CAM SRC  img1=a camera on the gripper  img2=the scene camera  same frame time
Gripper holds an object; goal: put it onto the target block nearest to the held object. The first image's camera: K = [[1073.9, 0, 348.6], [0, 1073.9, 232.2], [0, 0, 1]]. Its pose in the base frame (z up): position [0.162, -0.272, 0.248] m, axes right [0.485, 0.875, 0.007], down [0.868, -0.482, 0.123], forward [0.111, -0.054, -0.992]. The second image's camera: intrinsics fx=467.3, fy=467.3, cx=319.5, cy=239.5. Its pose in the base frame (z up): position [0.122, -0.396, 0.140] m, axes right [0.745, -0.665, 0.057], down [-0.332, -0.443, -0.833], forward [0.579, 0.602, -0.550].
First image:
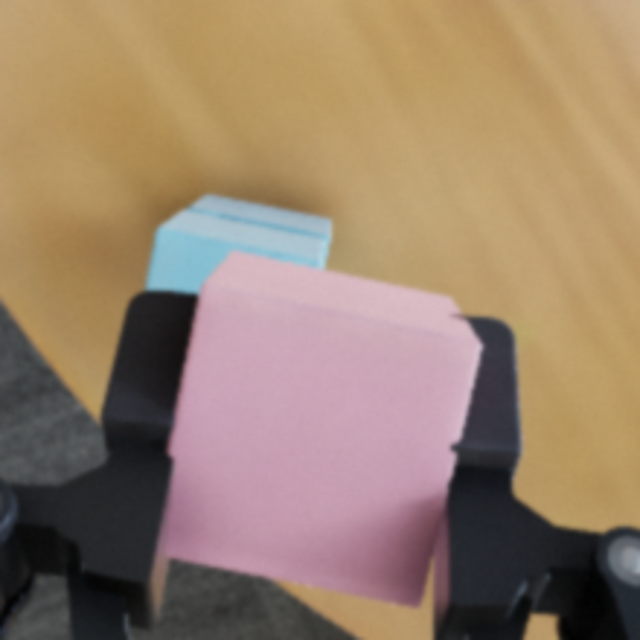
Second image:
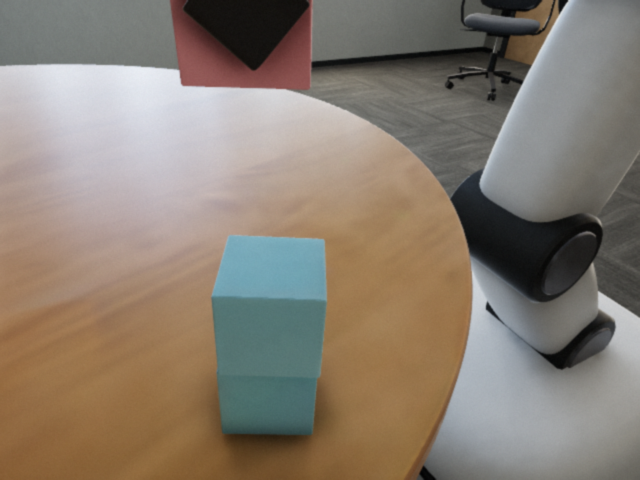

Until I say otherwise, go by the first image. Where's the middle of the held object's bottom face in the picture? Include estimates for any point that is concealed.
[318, 382]

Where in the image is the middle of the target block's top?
[223, 326]

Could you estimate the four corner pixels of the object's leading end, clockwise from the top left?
[230, 248], [453, 296], [403, 511], [185, 466]

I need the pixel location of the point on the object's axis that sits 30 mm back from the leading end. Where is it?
[313, 449]

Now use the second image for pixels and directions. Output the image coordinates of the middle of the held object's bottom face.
[252, 72]

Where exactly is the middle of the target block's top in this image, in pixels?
[273, 264]

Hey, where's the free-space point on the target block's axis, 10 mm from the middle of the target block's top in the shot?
[273, 235]

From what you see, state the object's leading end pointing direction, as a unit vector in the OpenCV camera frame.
[-0.03, 0.83, 0.55]

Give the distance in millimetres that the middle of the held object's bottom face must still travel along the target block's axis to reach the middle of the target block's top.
48.8 mm

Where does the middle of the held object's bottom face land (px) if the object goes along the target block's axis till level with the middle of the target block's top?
[256, 231]

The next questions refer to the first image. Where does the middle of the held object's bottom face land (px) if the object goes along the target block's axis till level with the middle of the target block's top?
[324, 310]

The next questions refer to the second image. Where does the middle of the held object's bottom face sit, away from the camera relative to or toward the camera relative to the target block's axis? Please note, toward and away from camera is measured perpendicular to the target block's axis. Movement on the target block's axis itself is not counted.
away

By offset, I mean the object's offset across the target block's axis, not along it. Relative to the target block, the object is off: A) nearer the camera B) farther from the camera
B

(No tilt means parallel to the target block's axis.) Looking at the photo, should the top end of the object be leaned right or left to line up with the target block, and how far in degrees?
Right, 2°

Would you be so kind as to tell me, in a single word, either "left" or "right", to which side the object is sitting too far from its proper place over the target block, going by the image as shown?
left

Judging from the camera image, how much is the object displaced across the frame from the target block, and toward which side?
4.9 mm toward the left

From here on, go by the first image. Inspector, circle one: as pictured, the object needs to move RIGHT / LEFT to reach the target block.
Left

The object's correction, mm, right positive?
-18.0 mm
